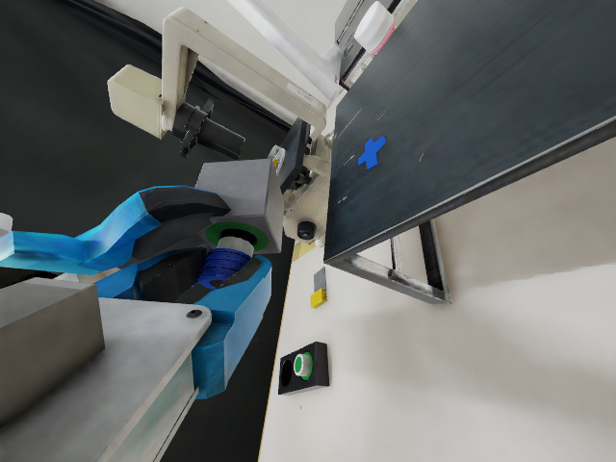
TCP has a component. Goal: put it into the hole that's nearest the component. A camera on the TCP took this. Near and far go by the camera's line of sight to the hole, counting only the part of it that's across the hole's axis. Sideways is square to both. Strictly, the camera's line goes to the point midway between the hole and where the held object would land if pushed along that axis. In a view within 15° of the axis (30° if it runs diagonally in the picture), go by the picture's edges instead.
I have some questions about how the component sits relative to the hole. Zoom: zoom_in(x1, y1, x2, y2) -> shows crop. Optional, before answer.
zoom_in(170, 200, 270, 300)
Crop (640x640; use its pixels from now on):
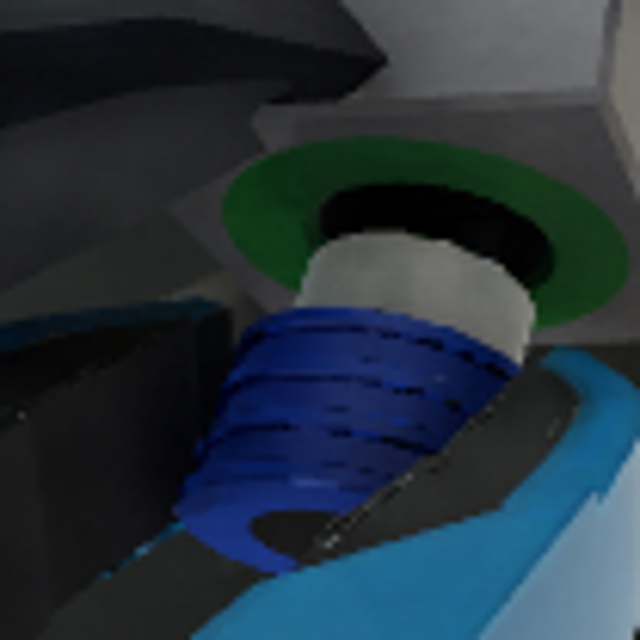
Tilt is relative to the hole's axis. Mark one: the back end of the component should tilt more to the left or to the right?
right
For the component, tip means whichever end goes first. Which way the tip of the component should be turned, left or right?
It should be turned to the left.
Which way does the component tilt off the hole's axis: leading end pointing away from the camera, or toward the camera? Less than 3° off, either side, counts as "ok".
ok
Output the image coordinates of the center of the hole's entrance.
(431, 246)
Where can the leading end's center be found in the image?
(425, 288)
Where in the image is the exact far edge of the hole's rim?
(422, 298)
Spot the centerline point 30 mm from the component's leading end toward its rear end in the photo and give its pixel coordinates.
(365, 480)
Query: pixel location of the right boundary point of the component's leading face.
(534, 314)
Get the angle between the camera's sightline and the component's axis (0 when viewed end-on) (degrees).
62.6°
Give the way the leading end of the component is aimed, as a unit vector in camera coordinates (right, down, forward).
[0.08, -0.82, 0.57]
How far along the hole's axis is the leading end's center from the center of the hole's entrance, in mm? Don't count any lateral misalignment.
7.1 mm
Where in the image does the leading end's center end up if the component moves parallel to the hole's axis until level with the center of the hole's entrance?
(432, 246)
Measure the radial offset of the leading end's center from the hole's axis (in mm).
0.2 mm
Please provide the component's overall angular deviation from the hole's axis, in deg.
6.2°
